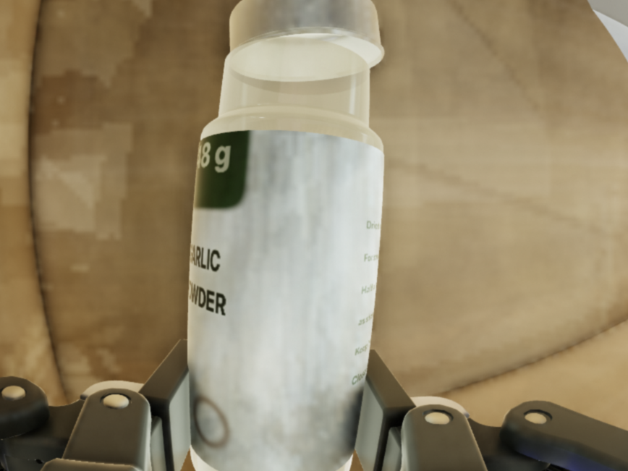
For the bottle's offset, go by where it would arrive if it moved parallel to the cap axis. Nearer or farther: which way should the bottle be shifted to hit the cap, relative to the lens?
Farther
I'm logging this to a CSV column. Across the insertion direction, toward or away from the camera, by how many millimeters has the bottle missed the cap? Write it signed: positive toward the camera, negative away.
4.0
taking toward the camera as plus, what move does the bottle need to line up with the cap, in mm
-4.0 mm
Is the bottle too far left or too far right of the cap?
left
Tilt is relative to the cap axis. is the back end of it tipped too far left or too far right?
left
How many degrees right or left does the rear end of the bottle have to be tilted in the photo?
7° right.
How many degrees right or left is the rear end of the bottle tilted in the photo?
7° left.
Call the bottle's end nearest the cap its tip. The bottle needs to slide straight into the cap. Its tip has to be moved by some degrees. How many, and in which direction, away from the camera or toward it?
7 degrees, toward the camera.
